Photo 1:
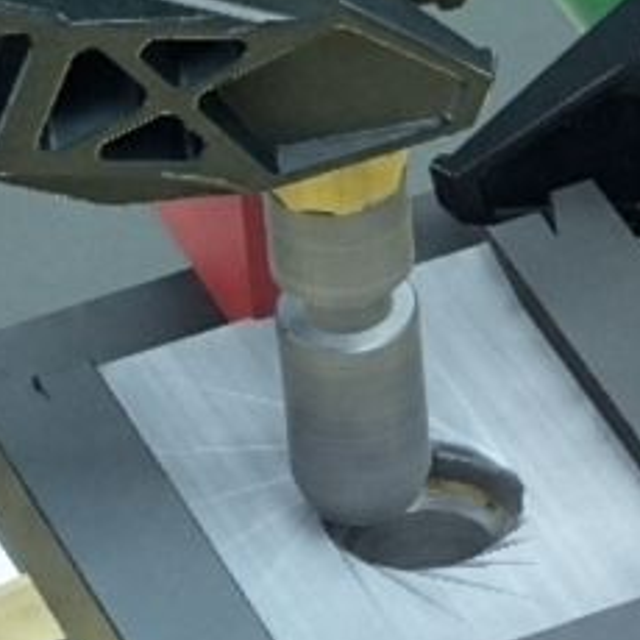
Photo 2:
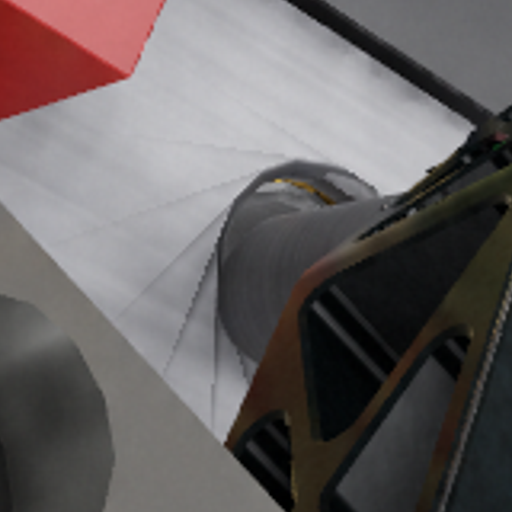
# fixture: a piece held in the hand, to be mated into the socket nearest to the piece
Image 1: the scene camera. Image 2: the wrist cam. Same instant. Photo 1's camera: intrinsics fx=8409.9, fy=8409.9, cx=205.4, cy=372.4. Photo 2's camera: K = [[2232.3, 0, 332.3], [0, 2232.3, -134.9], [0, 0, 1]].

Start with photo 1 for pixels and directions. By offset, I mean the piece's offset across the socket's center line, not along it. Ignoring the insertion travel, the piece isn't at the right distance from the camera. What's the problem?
It's too far from the camera.

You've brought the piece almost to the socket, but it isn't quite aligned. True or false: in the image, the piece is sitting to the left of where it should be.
True
